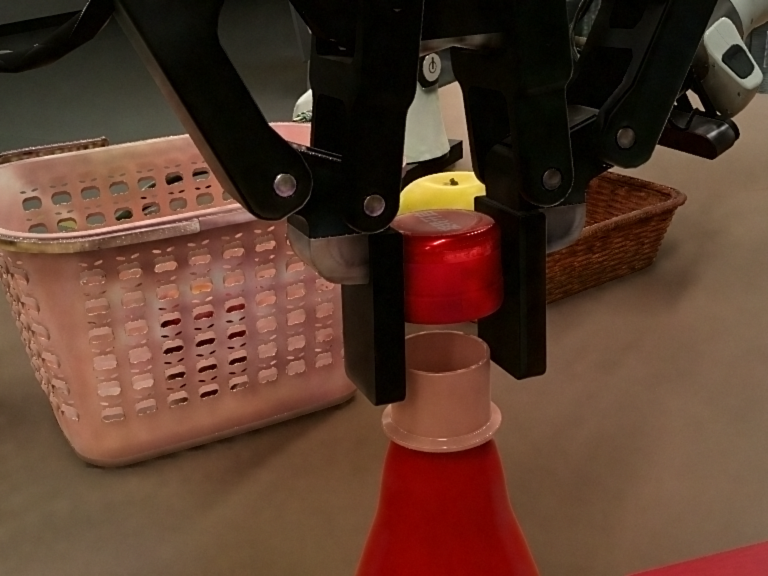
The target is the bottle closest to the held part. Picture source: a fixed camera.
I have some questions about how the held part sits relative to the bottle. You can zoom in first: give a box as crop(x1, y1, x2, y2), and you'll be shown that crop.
crop(330, 130, 630, 430)
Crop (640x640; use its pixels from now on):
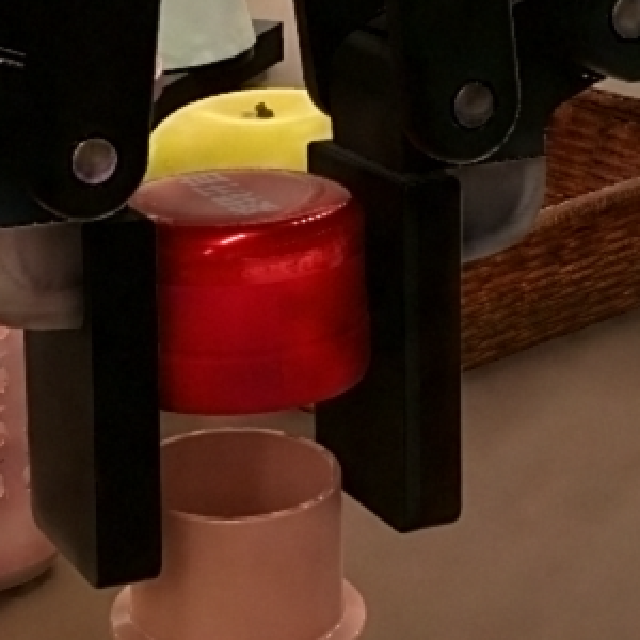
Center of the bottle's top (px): (233, 471)
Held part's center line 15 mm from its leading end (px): (230, 233)
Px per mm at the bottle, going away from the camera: 4.0
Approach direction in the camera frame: [0.04, 0.93, 0.37]
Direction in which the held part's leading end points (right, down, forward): [0.07, 0.95, 0.31]
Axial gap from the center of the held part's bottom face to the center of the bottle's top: 12.8 mm
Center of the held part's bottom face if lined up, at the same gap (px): (230, 362)
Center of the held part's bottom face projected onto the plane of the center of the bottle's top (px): (239, 479)
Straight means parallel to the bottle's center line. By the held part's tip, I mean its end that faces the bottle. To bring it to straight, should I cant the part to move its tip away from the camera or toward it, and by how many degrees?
Tip away from the camera, 3.7°
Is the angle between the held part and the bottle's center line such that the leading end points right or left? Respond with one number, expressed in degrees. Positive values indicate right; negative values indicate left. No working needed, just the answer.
1.5
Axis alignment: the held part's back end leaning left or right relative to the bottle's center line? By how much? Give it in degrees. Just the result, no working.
Left, 1.5°
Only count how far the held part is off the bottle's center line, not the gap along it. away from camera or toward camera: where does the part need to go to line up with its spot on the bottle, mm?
away from camera, 2.2 mm
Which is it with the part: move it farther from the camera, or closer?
Move it farther from the camera, 2.2 mm.
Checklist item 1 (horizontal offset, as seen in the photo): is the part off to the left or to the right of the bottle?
Right
